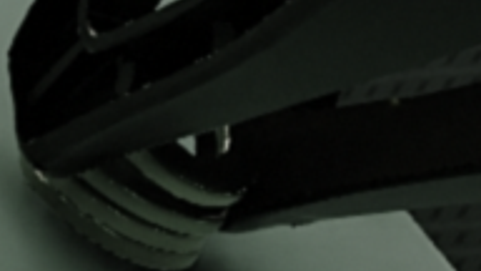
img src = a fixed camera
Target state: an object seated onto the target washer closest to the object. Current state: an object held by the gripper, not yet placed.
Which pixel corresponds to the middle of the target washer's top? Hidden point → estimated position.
(143, 154)
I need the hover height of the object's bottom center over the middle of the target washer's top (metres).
0.0047 m
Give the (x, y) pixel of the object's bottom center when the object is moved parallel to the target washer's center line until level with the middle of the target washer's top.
(145, 158)
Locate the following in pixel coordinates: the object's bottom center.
(171, 118)
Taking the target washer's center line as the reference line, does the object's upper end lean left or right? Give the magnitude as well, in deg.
Right, 12°
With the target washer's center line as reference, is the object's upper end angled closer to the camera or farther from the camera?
Closer
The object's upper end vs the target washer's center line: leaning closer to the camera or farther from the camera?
Closer
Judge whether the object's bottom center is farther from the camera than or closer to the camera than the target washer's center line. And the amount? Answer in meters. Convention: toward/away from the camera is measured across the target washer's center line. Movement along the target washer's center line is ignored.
Closer, 0.0005 m
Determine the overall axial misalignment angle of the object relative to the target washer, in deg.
20°
